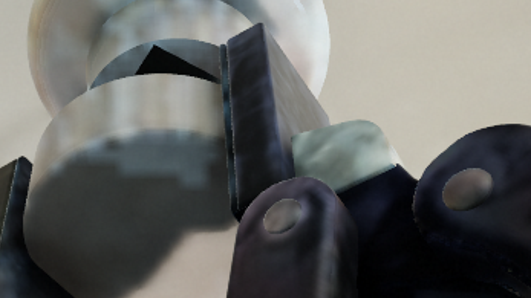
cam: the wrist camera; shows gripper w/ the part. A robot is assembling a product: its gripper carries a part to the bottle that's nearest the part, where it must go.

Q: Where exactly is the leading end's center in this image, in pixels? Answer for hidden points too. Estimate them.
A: (162, 179)
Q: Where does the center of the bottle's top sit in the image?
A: (178, 123)
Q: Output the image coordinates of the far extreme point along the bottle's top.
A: (176, 200)
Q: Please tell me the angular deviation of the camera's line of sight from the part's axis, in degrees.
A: 41°
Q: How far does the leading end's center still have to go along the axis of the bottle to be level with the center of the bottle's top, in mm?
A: 10 mm
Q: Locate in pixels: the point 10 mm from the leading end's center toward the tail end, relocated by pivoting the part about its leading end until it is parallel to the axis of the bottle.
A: (160, 219)
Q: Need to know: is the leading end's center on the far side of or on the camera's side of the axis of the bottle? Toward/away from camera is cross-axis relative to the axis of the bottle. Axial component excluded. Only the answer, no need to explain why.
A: Far side
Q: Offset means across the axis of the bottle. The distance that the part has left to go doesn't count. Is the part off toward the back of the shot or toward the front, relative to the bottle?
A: Toward the back
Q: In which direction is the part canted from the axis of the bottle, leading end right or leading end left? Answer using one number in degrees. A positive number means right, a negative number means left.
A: -1
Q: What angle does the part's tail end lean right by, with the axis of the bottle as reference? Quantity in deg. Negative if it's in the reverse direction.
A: 1
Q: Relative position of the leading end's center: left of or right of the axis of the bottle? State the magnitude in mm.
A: Left, 2 mm
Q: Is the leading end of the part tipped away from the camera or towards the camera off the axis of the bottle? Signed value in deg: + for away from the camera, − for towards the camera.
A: -5
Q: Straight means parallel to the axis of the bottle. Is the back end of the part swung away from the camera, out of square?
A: Yes
